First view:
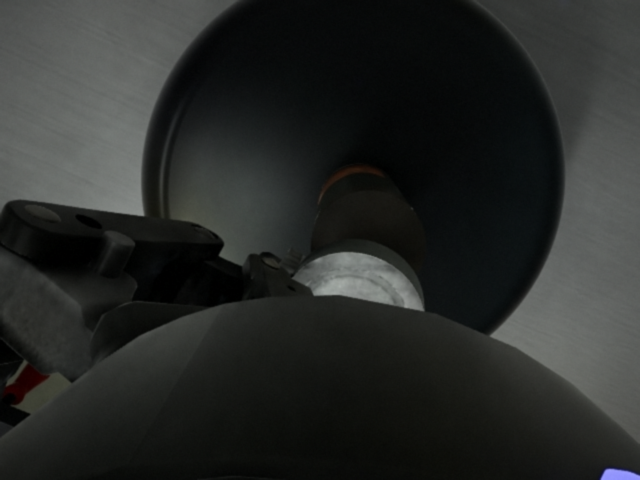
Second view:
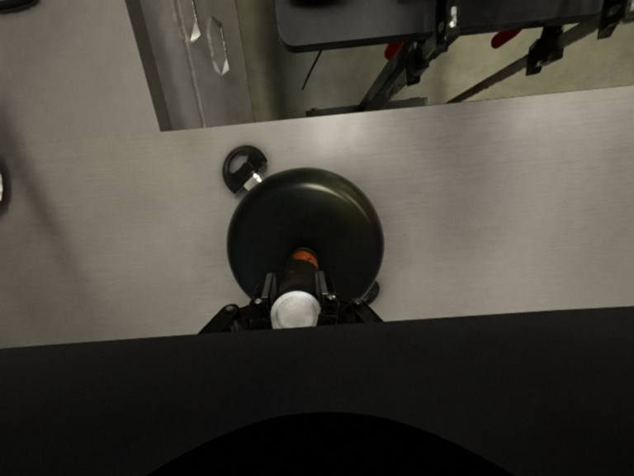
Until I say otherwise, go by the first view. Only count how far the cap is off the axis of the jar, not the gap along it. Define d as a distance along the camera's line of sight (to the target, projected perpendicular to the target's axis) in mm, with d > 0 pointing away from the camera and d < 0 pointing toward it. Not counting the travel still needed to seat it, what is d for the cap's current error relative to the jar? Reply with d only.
8.1
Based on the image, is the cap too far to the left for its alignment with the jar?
Yes
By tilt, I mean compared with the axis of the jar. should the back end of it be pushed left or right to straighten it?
right
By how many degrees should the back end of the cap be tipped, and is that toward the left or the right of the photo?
7°, toward the right.
